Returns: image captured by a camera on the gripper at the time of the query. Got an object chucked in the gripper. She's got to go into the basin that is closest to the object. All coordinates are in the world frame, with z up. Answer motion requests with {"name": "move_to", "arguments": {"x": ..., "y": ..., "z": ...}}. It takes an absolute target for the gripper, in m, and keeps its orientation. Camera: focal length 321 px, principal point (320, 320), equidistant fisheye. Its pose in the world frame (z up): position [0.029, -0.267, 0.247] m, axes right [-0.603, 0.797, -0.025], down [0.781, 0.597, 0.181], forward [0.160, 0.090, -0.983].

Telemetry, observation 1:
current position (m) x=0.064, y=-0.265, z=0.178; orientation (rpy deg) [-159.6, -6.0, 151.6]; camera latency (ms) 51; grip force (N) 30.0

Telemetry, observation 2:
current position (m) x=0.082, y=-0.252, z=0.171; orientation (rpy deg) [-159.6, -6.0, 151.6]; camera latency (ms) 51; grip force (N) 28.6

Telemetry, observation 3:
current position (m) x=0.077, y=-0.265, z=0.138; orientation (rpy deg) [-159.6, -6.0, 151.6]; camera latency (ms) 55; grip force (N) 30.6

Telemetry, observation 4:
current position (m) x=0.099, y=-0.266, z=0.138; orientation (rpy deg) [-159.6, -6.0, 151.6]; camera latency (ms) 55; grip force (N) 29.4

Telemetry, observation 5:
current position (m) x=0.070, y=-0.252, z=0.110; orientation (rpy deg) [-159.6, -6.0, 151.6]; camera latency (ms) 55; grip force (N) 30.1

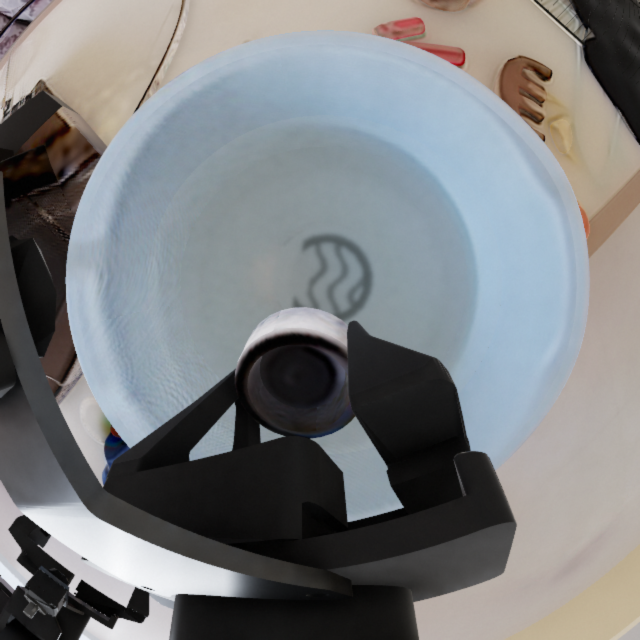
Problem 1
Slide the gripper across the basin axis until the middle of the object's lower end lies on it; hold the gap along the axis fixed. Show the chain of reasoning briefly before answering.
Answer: Now at x=0.070, y=-0.252, z=0.110
Move by x=-0.027, y=-0.013, z=0.000
x: 0.070 - 0.027 = 0.043
y: -0.252 - 0.013 = -0.265
z: 0.110 + 0.000 = 0.110
So: {"name": "move_to", "arguments": {"x": 0.043, "y": -0.265, "z": 0.110}}
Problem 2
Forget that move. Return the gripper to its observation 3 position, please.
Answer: {"name": "move_to", "arguments": {"x": 0.077, "y": -0.265, "z": 0.138}}
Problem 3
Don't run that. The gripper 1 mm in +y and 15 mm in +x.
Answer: {"name": "move_to", "arguments": {"x": 0.085, "y": -0.251, "z": 0.110}}
